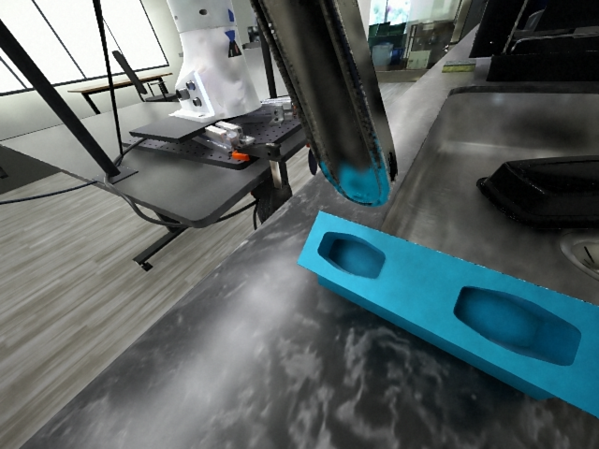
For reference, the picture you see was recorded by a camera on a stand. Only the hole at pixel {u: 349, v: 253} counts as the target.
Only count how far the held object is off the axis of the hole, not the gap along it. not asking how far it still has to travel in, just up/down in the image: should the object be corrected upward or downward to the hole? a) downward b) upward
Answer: a
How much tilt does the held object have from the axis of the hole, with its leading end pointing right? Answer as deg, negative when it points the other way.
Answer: 1.5
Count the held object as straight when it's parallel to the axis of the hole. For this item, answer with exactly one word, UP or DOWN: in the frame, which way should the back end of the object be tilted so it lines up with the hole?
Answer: DOWN
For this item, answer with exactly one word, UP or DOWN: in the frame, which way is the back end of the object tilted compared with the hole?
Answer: UP
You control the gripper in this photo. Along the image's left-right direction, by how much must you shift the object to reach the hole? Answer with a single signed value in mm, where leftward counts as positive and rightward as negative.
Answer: +9.2 mm
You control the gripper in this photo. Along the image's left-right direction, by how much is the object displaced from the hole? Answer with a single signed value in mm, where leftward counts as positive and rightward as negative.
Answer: -9.2 mm
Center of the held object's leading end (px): (365, 197)
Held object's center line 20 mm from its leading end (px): (355, 166)
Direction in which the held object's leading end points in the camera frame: [0.42, 0.31, 0.85]
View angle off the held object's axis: 26.3 degrees
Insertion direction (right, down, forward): [0.40, 0.24, 0.88]
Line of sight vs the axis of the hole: 11.9 degrees
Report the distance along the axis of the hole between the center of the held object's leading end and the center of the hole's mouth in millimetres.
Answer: Can't tell exactly from nearly end-on: about 10 to 21 mm. A look from the side would settle it.
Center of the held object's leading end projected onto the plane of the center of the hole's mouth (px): (369, 208)
